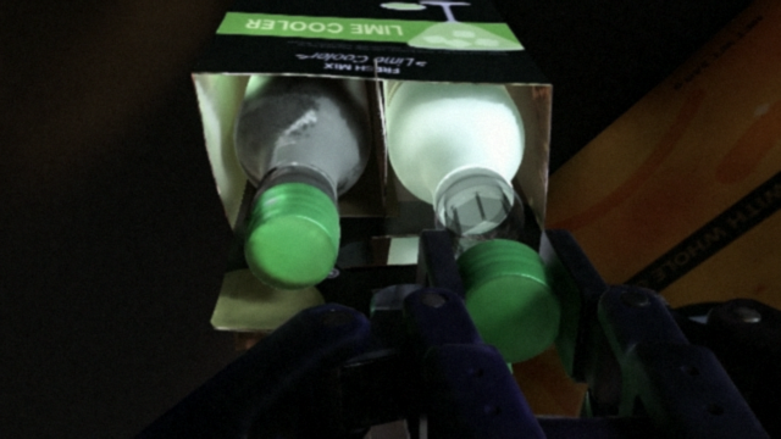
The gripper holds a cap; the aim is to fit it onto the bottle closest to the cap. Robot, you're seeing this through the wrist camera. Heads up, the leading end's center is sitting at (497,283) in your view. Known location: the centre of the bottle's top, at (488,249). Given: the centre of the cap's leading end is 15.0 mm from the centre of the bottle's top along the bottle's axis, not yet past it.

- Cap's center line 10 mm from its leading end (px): (503,303)
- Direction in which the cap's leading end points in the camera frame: [0.00, -0.40, 0.92]
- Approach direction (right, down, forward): [-0.04, -0.52, 0.85]
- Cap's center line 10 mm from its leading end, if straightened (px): (505,308)
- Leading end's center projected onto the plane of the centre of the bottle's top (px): (487,249)
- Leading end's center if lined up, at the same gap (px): (499,283)
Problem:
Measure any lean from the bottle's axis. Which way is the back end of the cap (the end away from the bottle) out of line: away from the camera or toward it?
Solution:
Toward it
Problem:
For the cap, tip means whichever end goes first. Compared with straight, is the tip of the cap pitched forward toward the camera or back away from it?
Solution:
The tip is pitched back away from the camera.
